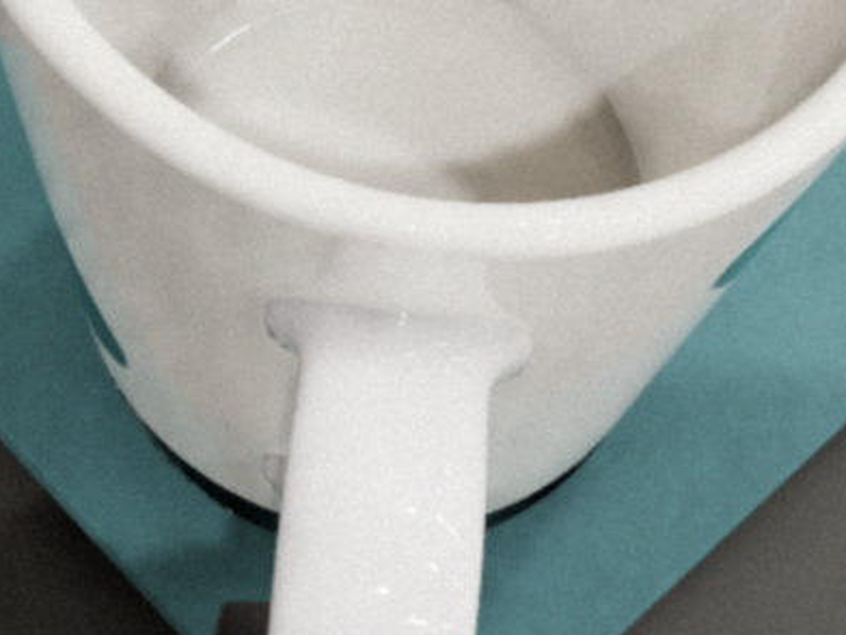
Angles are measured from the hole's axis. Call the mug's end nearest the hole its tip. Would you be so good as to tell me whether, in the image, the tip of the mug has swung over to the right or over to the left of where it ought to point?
It has swung 6° over to the left.

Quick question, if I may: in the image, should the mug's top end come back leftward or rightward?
It should come back 6° leftward.

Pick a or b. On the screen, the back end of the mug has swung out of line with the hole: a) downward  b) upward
b

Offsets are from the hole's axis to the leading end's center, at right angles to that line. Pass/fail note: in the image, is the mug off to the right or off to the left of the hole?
Off to the right

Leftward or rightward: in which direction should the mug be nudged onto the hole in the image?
Leftward
